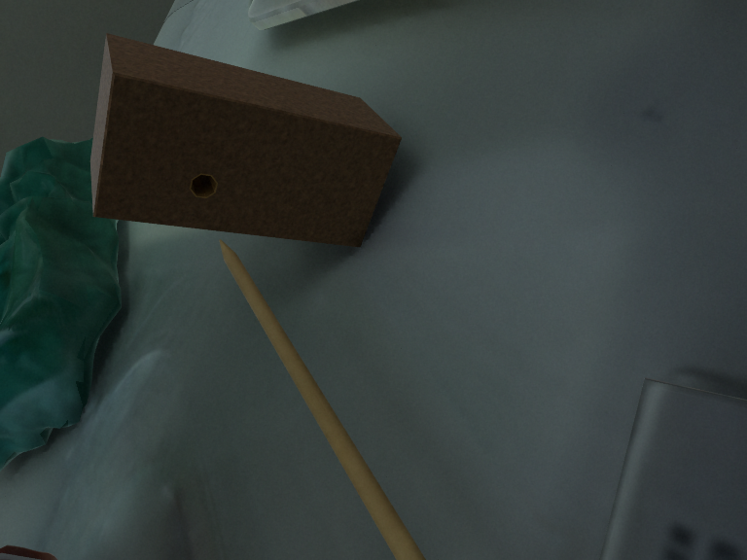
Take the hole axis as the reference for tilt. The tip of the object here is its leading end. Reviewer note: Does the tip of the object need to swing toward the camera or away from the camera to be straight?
The tip needs to swing 2° toward the camera.
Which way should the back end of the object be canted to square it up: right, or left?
It should be canted left.
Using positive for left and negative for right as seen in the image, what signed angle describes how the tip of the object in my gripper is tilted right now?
6°
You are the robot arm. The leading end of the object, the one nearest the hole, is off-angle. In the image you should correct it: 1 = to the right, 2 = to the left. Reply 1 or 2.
1
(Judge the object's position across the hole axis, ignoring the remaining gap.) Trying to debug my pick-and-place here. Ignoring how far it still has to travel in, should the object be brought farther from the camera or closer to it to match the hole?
Closer
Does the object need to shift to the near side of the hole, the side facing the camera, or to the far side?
near
